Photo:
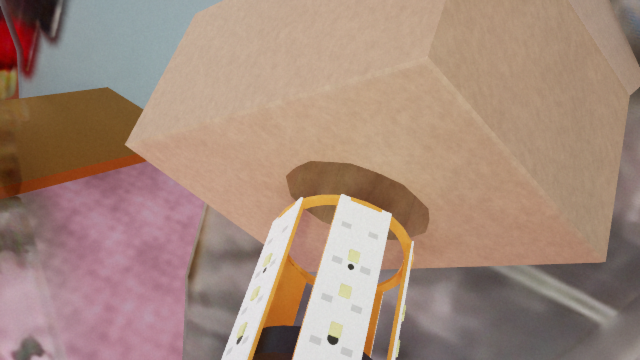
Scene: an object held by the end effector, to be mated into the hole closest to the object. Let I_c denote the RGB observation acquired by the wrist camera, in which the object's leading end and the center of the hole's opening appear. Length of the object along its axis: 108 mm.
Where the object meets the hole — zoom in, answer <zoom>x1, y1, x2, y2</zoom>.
<zoom>230, 50, 540, 360</zoom>
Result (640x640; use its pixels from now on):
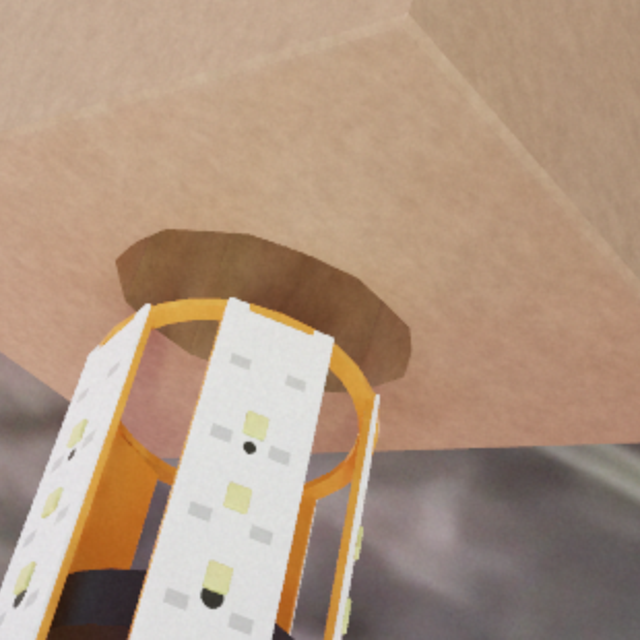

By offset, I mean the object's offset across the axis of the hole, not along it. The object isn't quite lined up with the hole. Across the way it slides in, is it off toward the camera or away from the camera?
away

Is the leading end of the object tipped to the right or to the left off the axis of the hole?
left

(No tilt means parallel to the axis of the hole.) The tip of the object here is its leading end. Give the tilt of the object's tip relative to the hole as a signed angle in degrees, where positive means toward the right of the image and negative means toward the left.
-2.9°

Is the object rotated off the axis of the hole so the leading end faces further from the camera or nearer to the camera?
further

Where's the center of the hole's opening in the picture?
(261, 316)

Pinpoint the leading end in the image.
(232, 405)

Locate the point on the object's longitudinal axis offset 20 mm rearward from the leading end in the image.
(200, 524)

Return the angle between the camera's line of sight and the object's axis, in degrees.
49.2

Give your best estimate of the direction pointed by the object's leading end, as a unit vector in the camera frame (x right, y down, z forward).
[0.22, -0.67, 0.71]

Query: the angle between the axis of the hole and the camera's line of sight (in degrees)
63.9

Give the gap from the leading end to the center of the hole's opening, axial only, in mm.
13

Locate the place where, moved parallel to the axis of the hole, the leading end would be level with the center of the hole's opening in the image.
(260, 322)

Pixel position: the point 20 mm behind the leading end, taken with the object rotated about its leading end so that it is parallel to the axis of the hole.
(185, 544)
